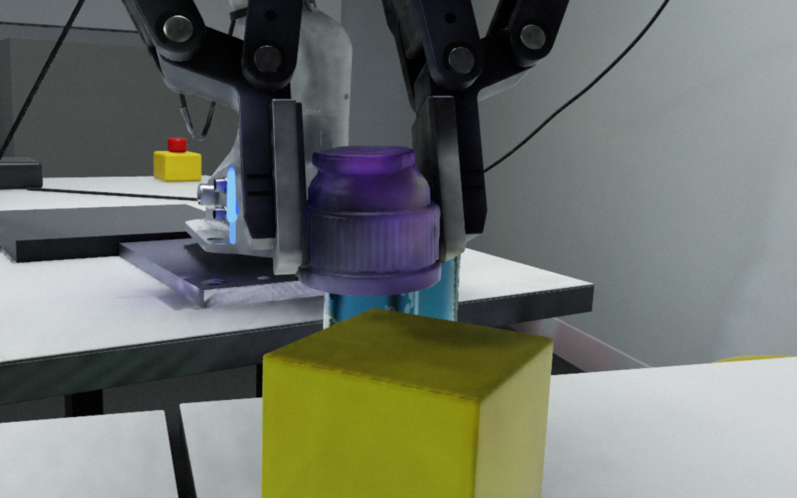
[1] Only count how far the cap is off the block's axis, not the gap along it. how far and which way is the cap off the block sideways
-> 11.3 mm left
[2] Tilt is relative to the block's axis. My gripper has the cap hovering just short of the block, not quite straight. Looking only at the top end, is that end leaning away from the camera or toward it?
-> Toward the camera.
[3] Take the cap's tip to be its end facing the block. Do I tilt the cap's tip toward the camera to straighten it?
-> Yes.
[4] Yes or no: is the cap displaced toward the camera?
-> No
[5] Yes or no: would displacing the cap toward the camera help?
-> Yes
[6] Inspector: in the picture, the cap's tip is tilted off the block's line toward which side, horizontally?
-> Right
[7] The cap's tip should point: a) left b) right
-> a
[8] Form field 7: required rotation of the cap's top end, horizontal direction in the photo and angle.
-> Right, 2°
